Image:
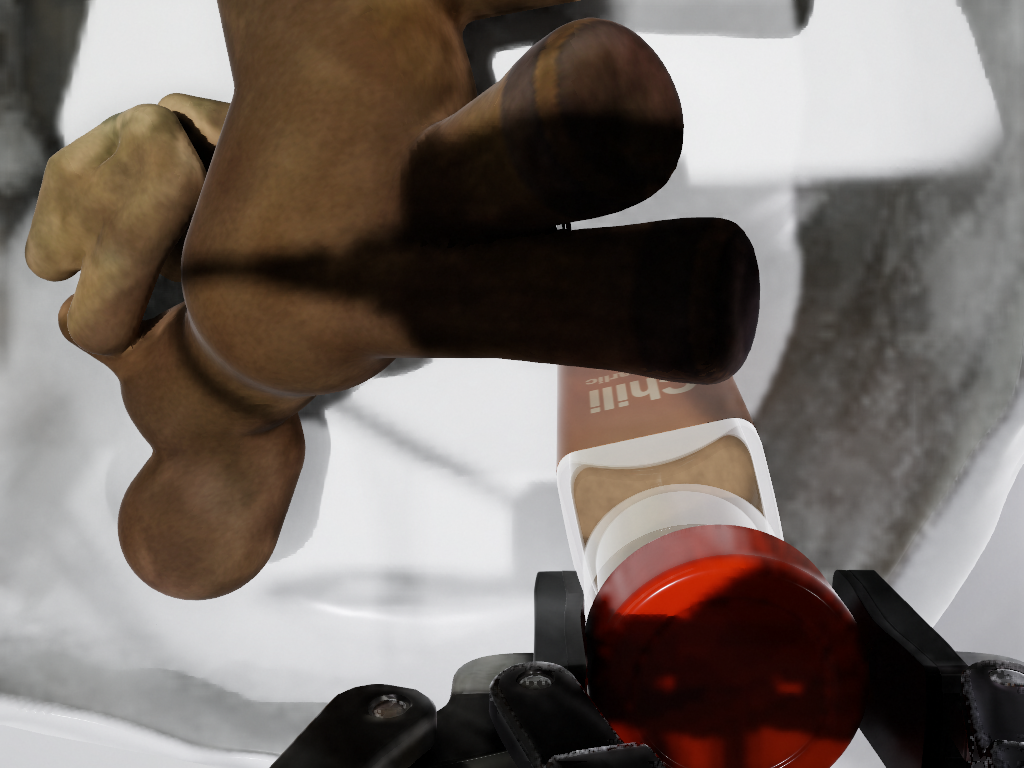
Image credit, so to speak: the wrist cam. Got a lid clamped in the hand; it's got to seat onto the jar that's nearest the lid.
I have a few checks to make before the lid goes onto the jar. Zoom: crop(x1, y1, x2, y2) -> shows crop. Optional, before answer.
crop(430, 368, 830, 768)
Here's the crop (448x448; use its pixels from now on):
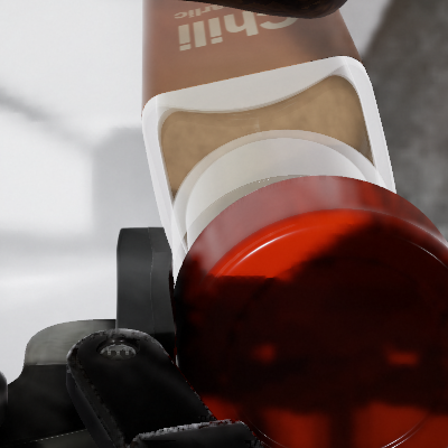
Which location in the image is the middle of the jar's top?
[291, 275]
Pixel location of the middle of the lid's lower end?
[315, 309]
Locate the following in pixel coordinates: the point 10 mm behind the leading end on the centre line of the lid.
[329, 342]
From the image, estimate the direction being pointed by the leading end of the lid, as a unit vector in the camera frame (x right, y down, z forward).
[0.02, -0.19, 0.98]
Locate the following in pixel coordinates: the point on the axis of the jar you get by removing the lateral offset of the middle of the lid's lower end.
[299, 314]
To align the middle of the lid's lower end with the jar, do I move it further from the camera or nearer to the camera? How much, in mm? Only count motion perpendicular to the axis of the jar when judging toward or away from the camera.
0 mm
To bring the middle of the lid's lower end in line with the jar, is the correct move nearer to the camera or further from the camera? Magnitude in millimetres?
0 mm
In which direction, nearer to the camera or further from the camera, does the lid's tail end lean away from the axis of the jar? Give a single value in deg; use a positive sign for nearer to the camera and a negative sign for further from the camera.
11
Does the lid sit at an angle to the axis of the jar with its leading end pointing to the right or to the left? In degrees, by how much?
5° left
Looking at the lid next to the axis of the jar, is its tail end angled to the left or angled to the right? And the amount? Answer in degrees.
5° right
